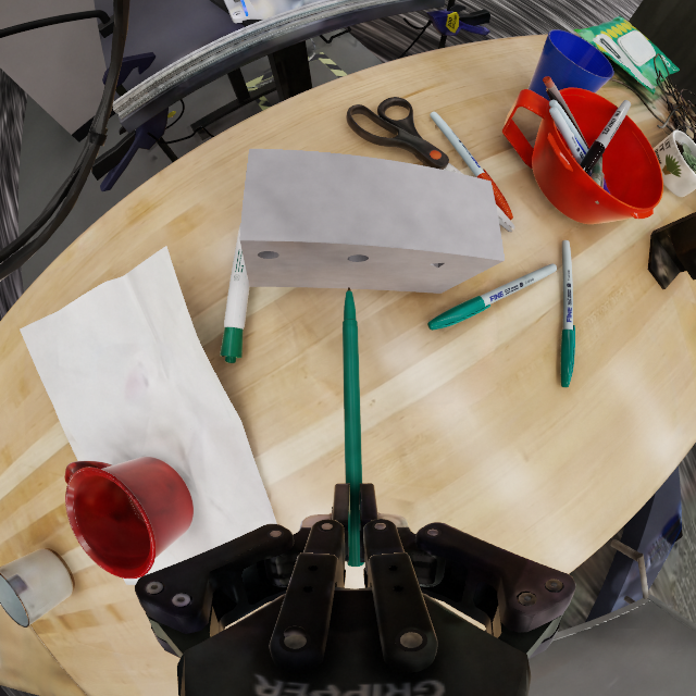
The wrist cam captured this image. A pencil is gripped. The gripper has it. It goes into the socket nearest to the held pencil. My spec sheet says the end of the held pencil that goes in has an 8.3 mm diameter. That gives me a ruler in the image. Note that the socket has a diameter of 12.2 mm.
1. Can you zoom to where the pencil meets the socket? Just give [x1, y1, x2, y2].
[300, 220, 430, 350]
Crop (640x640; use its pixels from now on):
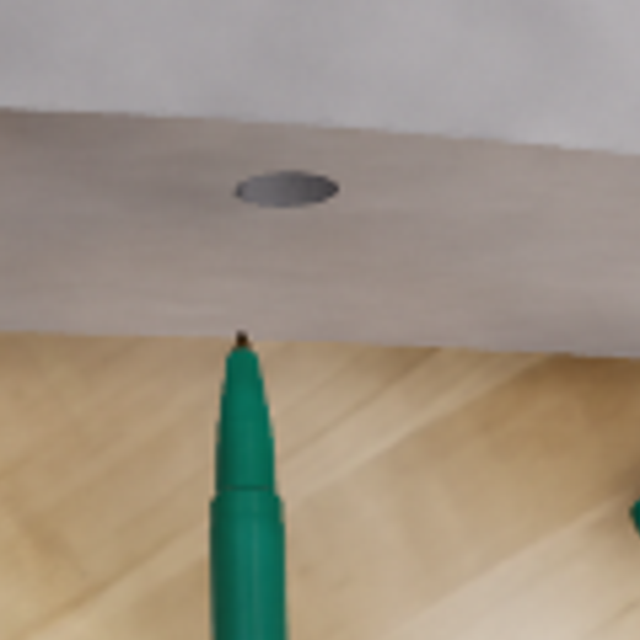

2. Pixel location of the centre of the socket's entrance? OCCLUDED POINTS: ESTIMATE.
(286, 190)

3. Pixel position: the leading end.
(241, 331)

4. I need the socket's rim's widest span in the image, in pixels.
104 px

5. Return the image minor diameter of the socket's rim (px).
35 px

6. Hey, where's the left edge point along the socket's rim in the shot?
(234, 191)

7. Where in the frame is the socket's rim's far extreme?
(286, 207)

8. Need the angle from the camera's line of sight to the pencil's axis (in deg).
61°

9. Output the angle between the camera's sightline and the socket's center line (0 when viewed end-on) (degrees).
70°

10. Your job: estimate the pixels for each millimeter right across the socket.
8.5

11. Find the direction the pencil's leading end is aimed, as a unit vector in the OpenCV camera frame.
[-0.02, -0.95, 0.32]

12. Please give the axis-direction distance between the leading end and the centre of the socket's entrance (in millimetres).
17.4 mm

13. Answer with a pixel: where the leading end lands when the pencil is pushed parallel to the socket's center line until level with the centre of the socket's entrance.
(238, 189)

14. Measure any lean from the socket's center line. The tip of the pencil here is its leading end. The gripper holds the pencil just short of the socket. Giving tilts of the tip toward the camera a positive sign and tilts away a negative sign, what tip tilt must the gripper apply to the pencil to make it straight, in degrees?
+13°
